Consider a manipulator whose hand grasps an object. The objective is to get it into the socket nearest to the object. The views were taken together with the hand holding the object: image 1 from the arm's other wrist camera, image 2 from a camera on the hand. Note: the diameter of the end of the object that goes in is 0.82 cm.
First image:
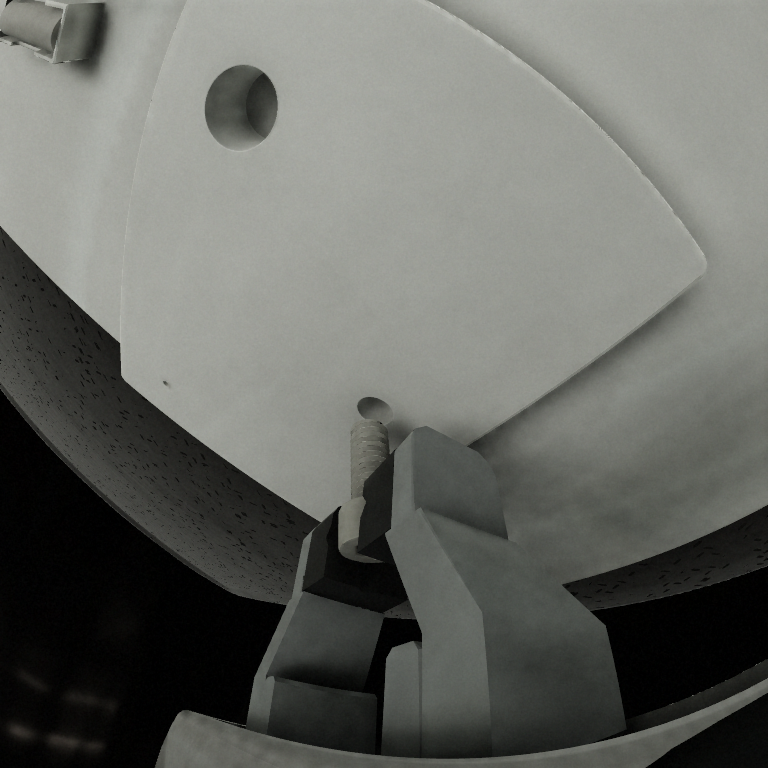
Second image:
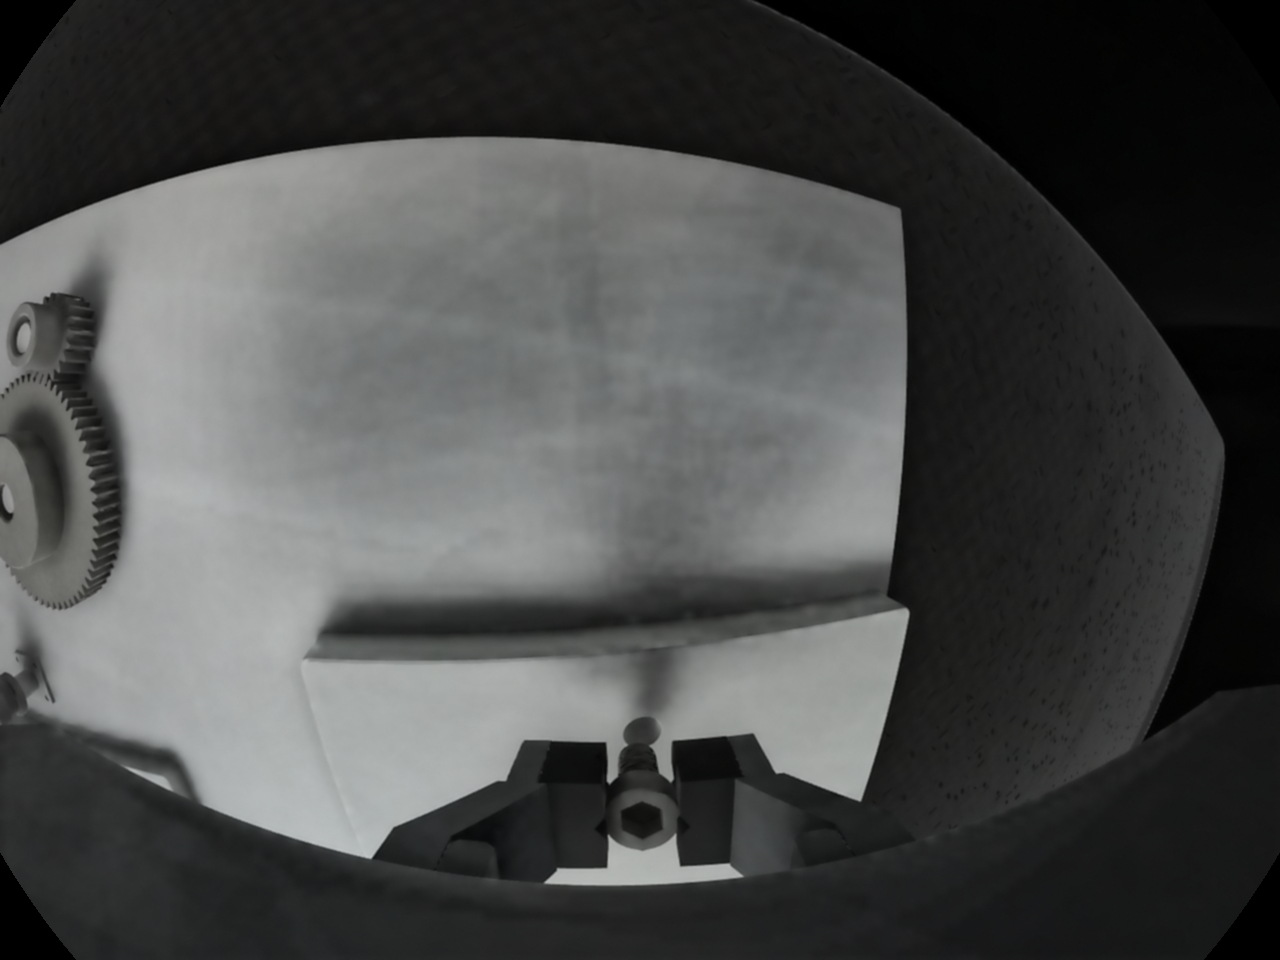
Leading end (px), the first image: (369, 431)
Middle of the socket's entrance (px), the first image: (374, 411)
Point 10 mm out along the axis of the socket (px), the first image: (360, 441)
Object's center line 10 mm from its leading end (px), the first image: (370, 467)
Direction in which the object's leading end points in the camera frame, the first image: [-0.06, -0.66, 0.75]
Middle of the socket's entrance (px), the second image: (642, 732)
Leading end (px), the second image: (637, 759)
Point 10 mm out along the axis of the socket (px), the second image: (654, 758)
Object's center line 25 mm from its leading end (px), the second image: (641, 811)
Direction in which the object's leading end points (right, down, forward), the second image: [-0.03, 0.16, 0.99]
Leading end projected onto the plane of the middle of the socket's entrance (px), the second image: (627, 735)
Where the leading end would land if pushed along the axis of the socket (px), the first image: (381, 404)
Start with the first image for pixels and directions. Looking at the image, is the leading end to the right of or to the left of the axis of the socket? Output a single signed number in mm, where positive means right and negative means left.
0.7
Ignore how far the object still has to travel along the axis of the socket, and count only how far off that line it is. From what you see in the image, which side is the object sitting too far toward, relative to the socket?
The right
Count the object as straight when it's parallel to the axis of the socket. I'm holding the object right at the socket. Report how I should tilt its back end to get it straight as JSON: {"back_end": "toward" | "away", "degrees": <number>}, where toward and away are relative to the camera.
{"back_end": "away", "degrees": 7}
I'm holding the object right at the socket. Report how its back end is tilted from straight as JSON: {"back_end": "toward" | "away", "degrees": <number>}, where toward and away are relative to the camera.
{"back_end": "toward", "degrees": 7}
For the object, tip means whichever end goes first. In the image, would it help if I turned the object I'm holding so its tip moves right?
Yes
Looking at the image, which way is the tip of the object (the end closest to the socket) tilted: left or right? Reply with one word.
left
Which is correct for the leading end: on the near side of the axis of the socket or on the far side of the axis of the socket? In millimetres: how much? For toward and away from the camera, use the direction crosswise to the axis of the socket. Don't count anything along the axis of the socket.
Near side, 3.5 mm
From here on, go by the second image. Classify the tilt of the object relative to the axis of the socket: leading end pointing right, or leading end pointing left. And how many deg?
Right, 6°
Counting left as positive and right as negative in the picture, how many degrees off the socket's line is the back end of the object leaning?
6°
